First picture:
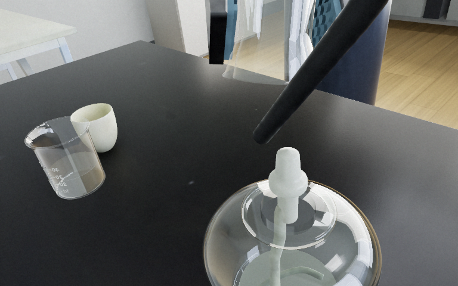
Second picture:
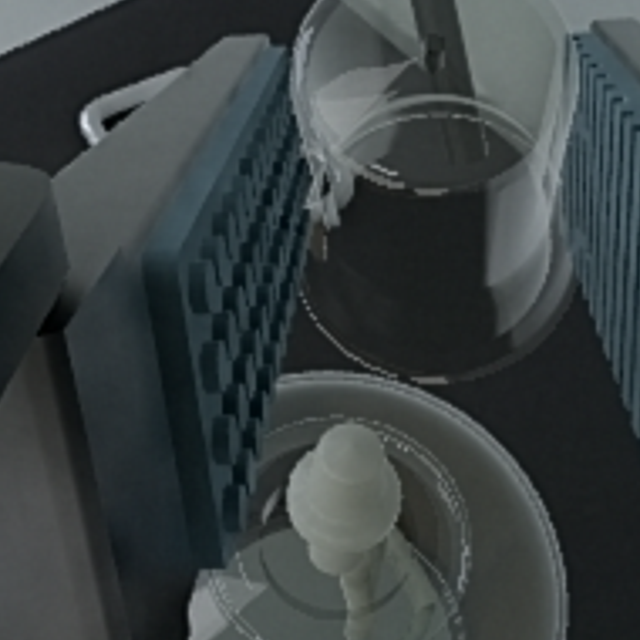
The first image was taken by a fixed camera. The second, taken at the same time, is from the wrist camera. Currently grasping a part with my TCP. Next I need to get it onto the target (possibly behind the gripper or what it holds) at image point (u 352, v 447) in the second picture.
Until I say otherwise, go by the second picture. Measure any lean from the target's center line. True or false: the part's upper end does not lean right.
true

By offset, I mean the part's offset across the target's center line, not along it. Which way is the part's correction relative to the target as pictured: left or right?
Left

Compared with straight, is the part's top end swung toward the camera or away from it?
The top end is swung toward the camera.

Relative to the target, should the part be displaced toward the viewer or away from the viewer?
Toward the viewer
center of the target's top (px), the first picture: (287, 150)
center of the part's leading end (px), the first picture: (270, 79)
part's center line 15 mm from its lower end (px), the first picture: (274, 34)
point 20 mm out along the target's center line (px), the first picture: (287, 110)
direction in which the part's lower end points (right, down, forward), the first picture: [-0.05, 0.95, 0.31]
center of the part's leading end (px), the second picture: (437, 244)
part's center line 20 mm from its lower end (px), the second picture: (435, 170)
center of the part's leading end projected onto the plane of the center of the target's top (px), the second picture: (403, 397)
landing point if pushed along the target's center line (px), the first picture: (273, 164)
